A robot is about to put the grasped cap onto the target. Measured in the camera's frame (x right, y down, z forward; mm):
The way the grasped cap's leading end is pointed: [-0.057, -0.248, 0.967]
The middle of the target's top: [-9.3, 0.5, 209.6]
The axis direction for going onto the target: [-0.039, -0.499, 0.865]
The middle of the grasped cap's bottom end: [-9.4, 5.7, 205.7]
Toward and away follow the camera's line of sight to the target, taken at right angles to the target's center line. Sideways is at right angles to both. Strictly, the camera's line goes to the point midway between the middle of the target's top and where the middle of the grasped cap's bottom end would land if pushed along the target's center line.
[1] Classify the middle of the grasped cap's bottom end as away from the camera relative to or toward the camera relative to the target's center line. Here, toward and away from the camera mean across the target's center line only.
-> away

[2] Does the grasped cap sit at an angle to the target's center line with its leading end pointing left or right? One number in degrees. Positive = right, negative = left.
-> -1

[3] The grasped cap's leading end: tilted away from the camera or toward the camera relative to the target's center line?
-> away
